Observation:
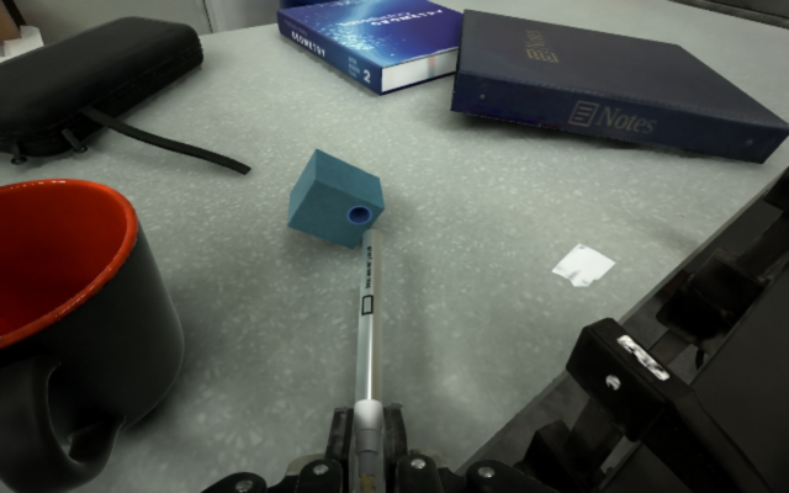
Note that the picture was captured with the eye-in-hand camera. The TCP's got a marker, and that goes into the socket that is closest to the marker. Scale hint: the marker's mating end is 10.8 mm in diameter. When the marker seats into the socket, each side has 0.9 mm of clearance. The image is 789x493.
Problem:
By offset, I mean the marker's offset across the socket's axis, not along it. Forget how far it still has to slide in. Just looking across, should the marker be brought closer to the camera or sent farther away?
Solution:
farther away

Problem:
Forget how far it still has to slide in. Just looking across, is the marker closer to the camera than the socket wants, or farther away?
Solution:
closer

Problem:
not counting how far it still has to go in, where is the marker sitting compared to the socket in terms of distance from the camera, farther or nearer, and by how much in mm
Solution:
nearer, 2 mm

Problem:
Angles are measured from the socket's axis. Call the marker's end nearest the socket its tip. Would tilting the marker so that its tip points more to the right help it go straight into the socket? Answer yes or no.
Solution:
no

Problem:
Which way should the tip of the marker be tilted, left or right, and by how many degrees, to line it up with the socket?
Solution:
Left, 6 degrees

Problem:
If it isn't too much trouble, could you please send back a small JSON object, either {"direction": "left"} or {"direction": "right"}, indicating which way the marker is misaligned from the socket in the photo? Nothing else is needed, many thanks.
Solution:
{"direction": "right"}

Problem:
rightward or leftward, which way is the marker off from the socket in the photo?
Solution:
rightward

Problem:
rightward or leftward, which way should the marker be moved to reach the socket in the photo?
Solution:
leftward
